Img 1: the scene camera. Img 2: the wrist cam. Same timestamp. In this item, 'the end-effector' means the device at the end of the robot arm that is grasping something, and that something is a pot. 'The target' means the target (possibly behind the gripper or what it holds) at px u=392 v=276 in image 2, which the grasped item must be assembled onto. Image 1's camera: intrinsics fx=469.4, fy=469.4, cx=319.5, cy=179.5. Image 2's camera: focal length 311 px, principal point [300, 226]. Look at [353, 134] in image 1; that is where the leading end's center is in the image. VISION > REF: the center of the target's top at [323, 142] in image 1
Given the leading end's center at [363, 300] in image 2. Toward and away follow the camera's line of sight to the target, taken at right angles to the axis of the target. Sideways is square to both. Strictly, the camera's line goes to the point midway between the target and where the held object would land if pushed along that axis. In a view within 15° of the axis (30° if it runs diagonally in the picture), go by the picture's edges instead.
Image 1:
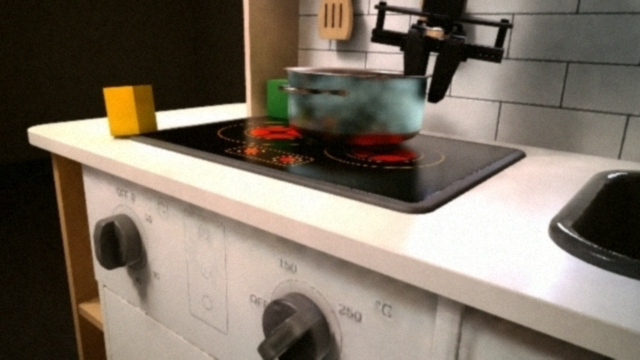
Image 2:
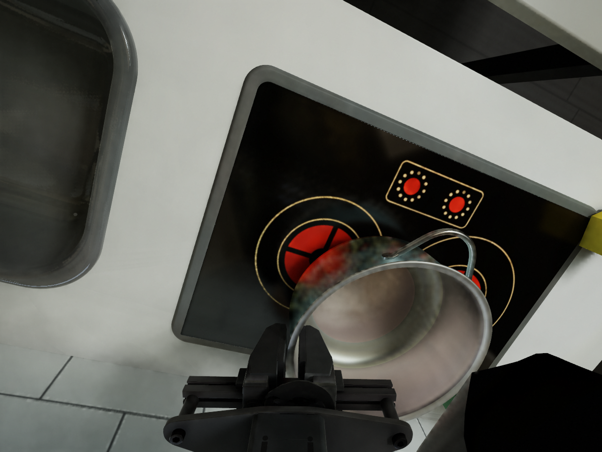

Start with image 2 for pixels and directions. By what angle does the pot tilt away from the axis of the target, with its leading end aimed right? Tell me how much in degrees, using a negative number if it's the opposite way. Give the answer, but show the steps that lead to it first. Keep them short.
Leading end at [363, 300]
50 mm back along its center line: [389, 351]
If it were straight, that would be at [390, 350]
The difference has a component of 1.2 px left
At about 1.71 px/mm, that's 1.2 / 1.71 = 0.7 mm
Its back end leans asin(0.7 / 50) = 1° that way, so its leading end points right
So: 1

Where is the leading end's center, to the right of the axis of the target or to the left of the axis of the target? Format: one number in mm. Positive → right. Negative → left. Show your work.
Leading end at [363, 300], target at [392, 276]
Gap along the axis ≈ 5.5 mm
Pushed straight on, it lands at [361, 296]
Its miss has a component of 36.8 px left
Scale that way ≈ 1.35 px/mm
Offset = 36.8 / 1.35 = 27.3 mm
So: -27.3
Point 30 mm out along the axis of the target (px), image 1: [324, 106]
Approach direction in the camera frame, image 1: [-0.03, 0.96, 0.28]
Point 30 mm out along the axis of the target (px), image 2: [410, 300]
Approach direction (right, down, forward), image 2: [-0.13, -0.36, 0.92]
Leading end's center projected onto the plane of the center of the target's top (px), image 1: [353, 141]

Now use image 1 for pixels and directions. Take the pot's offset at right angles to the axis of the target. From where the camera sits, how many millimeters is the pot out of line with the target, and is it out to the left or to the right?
25.6 mm, to the right

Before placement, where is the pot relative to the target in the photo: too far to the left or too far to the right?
It's too far to the right.

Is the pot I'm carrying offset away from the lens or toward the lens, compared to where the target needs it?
It's offset away from the lens.

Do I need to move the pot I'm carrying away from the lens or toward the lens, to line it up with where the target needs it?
I need to move it toward the lens.
